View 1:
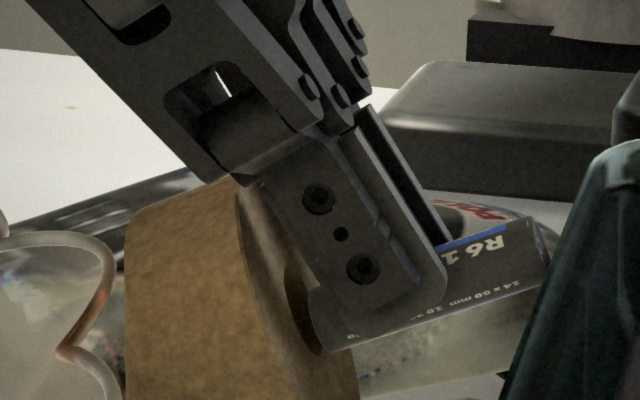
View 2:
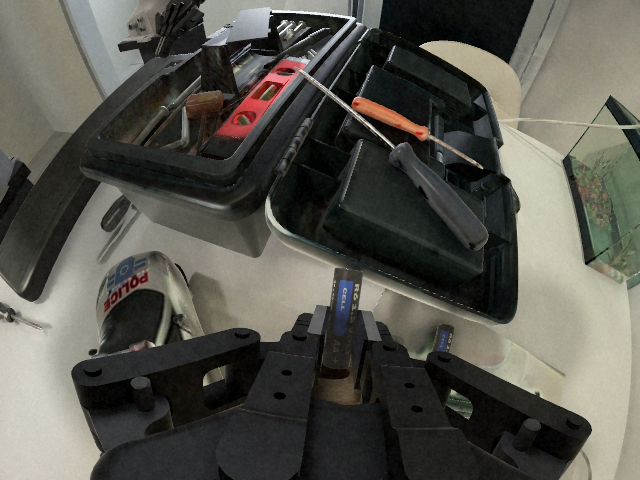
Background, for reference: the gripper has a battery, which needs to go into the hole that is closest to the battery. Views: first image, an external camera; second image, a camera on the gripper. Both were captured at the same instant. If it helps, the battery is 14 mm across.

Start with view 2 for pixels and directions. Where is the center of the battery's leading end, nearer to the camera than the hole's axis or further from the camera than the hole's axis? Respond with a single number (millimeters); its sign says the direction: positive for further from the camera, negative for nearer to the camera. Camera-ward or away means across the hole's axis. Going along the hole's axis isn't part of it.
+3
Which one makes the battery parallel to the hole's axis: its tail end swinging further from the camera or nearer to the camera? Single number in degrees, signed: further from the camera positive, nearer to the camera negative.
-0.9
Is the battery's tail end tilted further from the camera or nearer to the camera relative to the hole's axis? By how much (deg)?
Further, 0.9 degrees
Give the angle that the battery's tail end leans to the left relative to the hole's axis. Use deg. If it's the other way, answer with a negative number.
-1.2
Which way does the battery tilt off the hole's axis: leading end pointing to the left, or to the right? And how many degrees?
Left, 1.2 degrees
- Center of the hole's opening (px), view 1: (303, 310)
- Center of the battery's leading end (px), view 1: (315, 322)
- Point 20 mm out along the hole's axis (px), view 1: (392, 278)
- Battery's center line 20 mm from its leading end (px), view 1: (406, 292)
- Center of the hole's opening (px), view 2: (329, 371)
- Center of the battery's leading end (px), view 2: (335, 366)
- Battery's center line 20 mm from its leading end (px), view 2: (341, 328)
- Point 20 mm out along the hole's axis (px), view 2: (334, 333)
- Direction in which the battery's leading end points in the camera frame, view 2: [-0.13, 0.99, -0.09]
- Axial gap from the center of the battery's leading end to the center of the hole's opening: 2 mm
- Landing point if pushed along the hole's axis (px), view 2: (334, 369)
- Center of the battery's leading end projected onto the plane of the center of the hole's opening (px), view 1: (306, 325)
